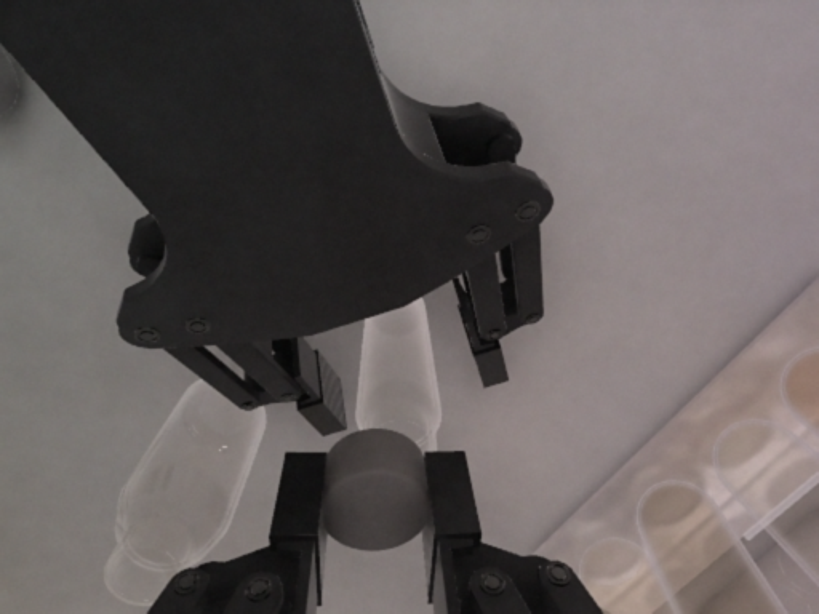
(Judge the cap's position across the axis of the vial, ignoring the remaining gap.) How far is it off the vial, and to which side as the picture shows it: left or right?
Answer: 5 mm to the left
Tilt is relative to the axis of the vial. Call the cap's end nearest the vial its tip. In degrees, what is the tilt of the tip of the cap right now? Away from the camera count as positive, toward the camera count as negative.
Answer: -3.5°
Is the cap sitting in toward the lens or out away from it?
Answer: in
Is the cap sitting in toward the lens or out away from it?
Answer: in
